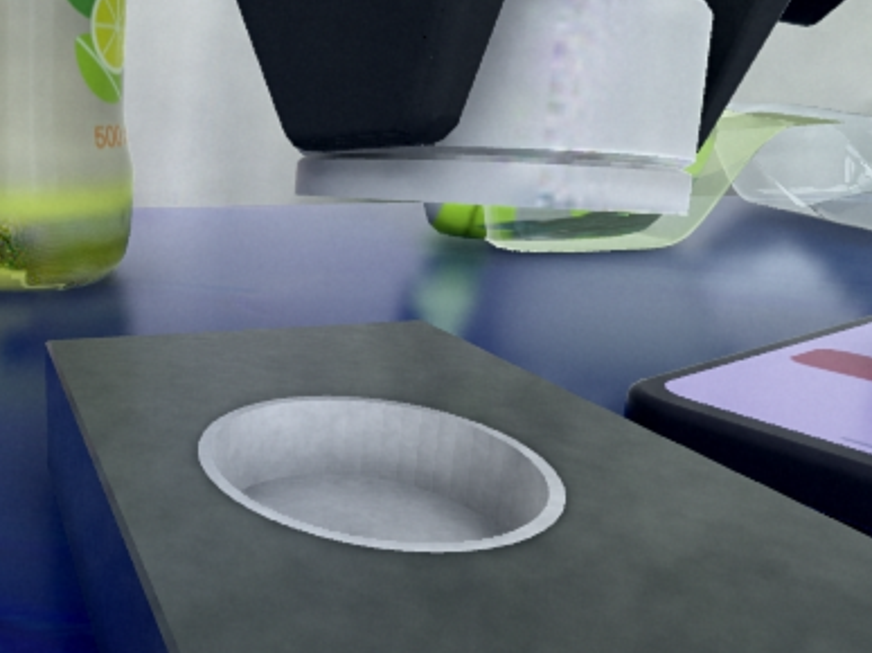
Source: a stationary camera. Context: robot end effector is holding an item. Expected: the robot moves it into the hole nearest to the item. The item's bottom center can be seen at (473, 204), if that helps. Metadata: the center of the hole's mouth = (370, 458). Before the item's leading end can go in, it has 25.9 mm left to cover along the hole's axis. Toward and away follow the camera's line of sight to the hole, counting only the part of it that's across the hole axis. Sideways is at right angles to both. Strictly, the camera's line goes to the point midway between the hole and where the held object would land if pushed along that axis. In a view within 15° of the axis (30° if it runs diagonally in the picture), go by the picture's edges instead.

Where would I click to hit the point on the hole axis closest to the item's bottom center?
(393, 198)
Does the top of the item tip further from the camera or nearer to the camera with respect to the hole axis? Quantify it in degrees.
Further, 7 deg
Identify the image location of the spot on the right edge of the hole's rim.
(548, 485)
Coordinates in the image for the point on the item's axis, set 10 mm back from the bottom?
(486, 87)
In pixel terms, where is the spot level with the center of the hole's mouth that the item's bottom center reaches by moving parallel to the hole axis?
(444, 475)
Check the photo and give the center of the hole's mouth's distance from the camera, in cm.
8.8 cm
